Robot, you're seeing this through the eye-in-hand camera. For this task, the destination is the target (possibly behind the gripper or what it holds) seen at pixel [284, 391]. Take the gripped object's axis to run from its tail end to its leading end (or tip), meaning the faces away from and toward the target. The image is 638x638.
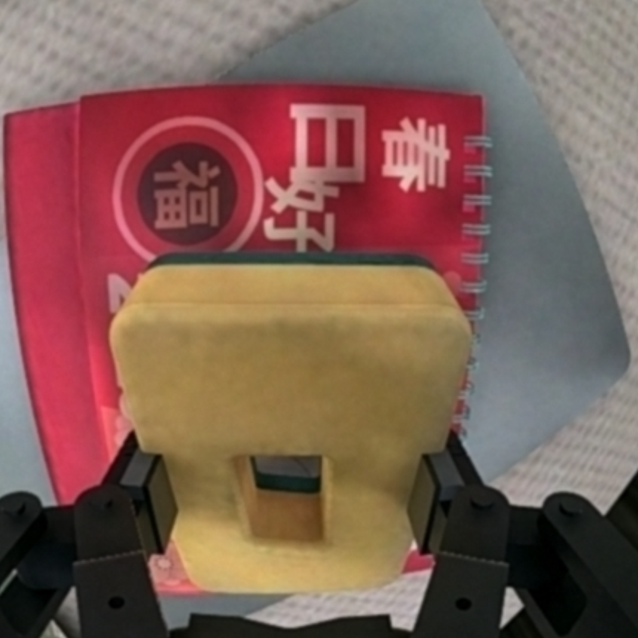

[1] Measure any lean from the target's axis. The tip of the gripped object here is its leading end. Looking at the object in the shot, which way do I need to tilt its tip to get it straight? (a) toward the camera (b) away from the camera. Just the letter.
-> b
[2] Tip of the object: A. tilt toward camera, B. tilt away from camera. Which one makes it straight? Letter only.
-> B
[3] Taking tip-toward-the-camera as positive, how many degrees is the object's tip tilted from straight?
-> 14 degrees
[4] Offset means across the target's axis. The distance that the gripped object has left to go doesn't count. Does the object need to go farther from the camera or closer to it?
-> Farther from the camera, by 2 mm.
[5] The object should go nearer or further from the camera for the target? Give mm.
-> Further, 2 mm.
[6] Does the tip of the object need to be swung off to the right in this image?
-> No.
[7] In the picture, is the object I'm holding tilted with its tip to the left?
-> No
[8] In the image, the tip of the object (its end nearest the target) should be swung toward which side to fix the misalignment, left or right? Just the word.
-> left
